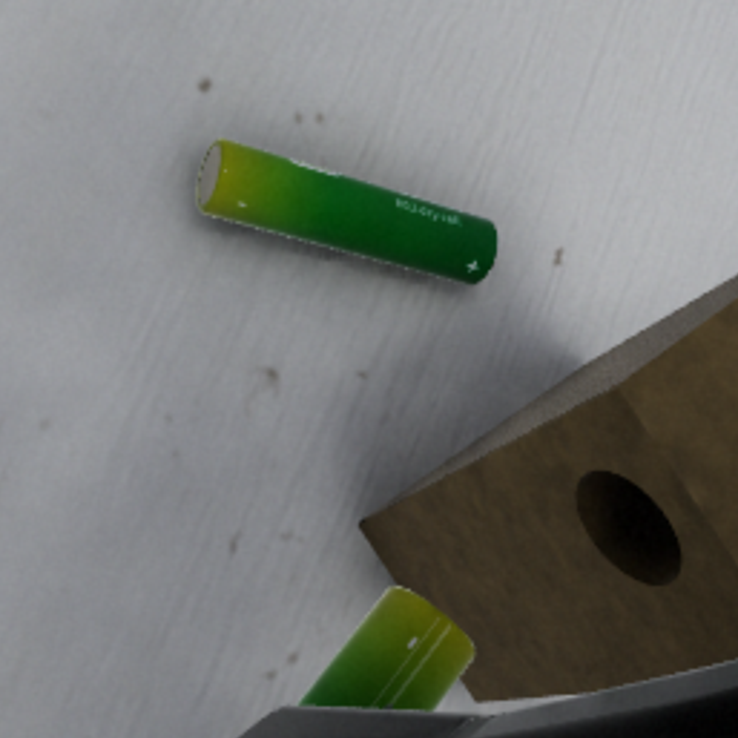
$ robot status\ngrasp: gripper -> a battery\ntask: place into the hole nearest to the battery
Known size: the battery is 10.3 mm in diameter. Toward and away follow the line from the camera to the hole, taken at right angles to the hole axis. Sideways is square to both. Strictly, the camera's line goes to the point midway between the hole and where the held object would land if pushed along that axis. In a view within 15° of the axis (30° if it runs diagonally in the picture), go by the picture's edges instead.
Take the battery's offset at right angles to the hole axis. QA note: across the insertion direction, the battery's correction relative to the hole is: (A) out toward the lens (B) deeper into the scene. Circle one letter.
A
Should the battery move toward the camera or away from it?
toward
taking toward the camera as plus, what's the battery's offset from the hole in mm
-4.4 mm
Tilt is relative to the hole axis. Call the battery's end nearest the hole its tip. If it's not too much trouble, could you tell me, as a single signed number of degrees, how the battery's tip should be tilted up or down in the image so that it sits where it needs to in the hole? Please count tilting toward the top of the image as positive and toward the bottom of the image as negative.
-13.9°
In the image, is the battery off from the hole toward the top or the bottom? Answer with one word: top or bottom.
top
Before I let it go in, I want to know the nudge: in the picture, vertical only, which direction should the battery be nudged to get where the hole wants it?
Down
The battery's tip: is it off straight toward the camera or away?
Toward, by 11.8°.
